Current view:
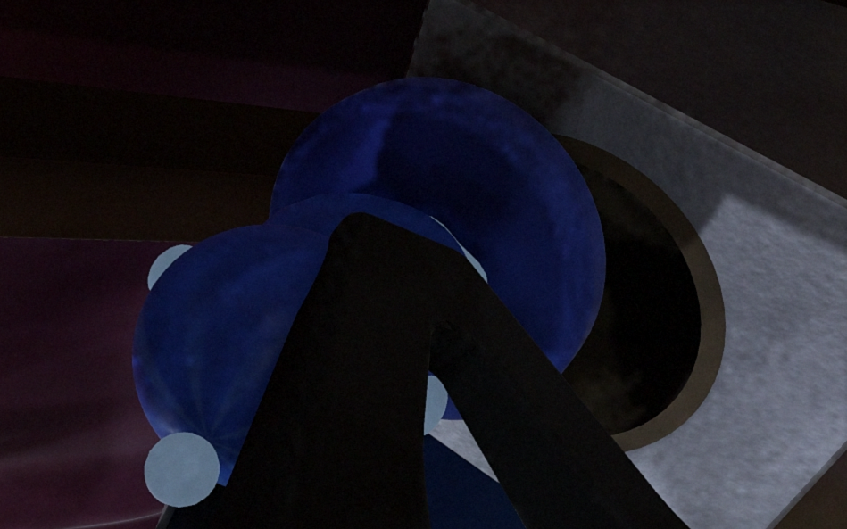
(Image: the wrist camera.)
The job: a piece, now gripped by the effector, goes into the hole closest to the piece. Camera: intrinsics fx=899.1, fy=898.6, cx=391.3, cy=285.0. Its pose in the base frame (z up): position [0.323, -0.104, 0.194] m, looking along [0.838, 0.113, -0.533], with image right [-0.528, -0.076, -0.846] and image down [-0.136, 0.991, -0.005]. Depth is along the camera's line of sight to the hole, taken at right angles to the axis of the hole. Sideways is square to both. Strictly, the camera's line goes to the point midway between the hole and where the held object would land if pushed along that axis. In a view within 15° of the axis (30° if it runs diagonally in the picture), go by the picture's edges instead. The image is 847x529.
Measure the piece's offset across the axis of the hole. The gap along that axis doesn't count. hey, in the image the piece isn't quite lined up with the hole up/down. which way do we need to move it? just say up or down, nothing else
down

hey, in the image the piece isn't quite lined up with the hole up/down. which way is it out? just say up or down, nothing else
up

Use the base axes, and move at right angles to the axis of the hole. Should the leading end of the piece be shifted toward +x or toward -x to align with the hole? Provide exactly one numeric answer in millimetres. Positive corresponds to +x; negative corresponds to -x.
-4.2

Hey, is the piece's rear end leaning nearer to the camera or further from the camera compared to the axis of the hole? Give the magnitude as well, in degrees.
8° nearer

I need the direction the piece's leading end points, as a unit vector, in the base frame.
[0.50, -0.30, -0.81]

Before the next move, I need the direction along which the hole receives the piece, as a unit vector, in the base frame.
[0.39, -0.37, -0.84]
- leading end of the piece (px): (436, 249)
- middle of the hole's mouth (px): (541, 303)
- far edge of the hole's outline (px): (453, 376)
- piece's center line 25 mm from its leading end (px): (343, 325)
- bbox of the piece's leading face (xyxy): [290, 76, 605, 401]
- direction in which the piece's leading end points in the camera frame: [0.44, -0.37, 0.82]
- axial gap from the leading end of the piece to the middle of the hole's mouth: 15.3 mm
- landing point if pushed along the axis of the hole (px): (488, 207)
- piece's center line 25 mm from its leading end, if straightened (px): (324, 336)
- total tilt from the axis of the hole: 8°
